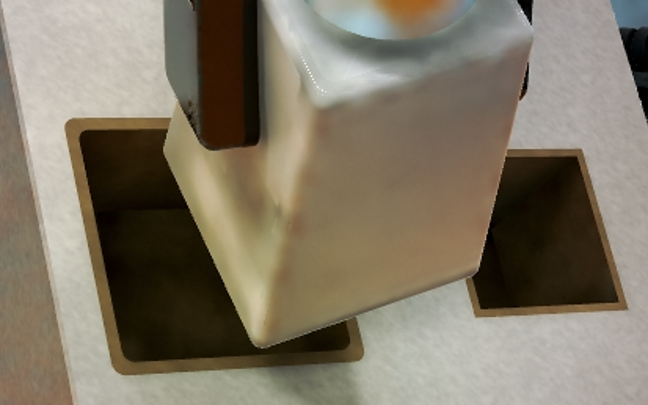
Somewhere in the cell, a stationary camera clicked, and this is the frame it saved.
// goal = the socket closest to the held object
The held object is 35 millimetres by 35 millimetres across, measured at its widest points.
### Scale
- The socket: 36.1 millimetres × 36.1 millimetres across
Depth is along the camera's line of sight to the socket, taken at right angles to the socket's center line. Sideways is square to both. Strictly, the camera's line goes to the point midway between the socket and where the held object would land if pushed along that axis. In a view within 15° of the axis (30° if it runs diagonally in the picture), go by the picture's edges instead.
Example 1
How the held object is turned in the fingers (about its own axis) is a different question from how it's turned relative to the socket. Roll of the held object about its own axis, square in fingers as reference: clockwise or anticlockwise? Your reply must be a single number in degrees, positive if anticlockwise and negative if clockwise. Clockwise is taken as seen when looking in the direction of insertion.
9.2
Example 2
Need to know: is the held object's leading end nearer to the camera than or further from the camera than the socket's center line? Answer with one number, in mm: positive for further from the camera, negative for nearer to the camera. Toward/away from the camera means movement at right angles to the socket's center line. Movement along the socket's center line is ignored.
8.6
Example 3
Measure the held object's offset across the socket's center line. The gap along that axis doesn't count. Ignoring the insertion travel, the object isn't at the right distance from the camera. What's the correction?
Bring it closer to the camera.
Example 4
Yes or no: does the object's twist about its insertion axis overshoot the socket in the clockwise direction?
No
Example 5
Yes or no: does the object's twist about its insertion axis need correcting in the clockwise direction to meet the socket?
Yes
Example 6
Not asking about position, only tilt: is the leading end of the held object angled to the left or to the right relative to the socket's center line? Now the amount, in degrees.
Right, 15.0 deg
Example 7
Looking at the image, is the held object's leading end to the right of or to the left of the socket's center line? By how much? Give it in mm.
Right, 8.0 mm
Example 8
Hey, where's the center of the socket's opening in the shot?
[215, 240]
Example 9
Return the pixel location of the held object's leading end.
[318, 212]
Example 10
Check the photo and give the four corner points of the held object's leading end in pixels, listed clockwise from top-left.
[158, 149], [377, 79], [481, 276], [254, 354]
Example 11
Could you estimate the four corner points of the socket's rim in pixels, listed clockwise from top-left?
[77, 129], [299, 128], [352, 349], [124, 362]
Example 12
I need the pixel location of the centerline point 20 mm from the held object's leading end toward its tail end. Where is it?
[337, 138]
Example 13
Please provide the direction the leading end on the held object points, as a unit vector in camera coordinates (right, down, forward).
[-0.08, 0.45, 0.89]
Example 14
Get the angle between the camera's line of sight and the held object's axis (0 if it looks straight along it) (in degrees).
30.5 deg
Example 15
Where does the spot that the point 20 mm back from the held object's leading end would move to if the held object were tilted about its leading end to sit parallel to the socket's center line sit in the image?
[381, 148]
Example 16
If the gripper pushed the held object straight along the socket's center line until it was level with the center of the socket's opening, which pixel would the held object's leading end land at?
[288, 242]
